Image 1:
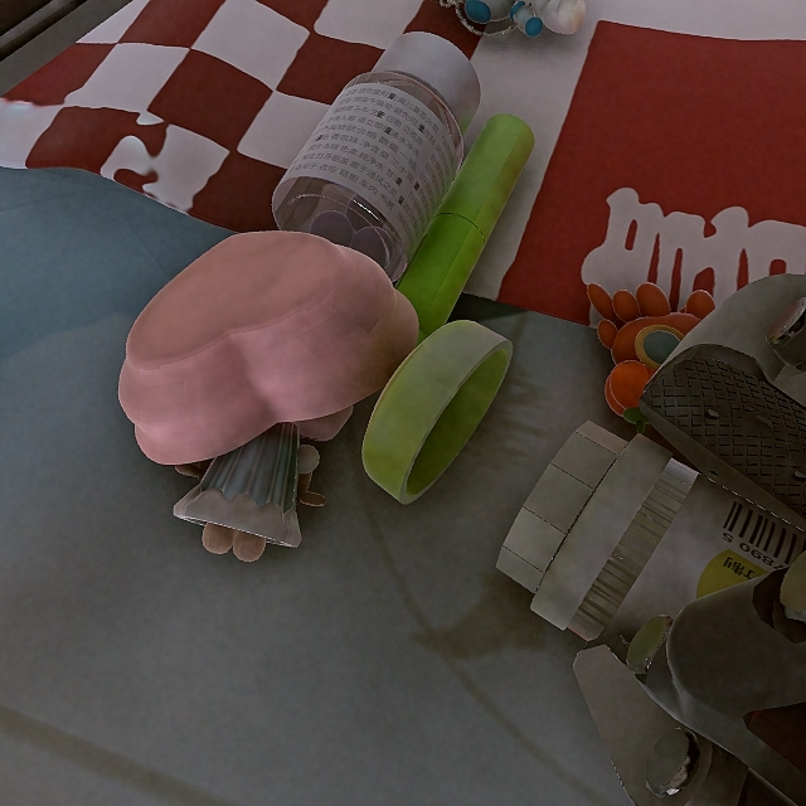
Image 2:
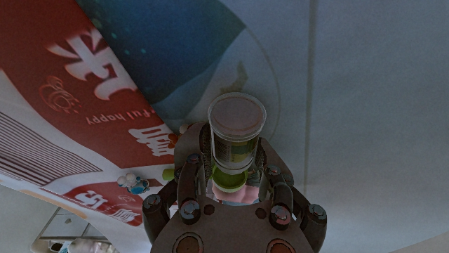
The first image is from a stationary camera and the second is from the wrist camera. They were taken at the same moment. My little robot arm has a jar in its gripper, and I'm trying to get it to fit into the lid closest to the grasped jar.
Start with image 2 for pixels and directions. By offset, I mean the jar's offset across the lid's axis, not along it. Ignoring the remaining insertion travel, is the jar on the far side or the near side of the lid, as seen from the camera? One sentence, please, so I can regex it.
It is on the far side.
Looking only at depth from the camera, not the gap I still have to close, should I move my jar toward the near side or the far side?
Toward the near side.
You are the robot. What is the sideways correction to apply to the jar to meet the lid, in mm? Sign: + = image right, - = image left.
-1.8 mm
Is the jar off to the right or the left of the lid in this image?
The right
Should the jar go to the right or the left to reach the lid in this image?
The left
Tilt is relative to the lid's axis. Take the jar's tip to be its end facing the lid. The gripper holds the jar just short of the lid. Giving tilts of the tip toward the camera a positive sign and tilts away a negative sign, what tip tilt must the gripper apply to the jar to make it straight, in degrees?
+6°
